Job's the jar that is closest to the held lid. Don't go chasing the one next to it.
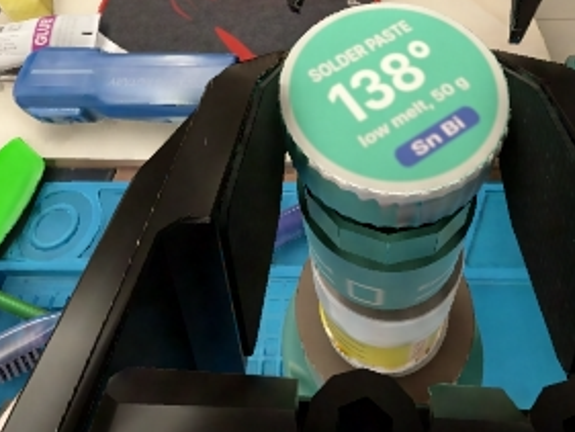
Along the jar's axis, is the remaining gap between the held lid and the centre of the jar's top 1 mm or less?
no
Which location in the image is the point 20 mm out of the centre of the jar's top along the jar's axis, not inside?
[390, 85]
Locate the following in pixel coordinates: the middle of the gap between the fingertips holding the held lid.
[385, 60]
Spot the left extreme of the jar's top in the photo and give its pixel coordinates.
[299, 145]
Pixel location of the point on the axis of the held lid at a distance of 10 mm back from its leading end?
[390, 91]
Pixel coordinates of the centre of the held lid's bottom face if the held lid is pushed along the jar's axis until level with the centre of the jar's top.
[387, 139]
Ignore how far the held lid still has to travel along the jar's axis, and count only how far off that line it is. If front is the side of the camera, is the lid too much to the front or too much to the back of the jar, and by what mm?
Too much to the back, 3.4 mm.
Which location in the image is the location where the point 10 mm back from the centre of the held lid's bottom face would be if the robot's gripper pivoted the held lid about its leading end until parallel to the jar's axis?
[390, 87]
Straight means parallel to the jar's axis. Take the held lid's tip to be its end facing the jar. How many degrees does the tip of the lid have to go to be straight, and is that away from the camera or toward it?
5°, toward the camera
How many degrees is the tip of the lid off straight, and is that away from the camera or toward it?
5°, away from the camera
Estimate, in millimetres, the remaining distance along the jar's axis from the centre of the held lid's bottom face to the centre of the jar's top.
5.4 mm
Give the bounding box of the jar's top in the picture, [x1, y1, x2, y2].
[298, 85, 477, 243]
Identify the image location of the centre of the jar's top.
[386, 154]
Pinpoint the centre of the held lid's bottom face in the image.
[388, 122]
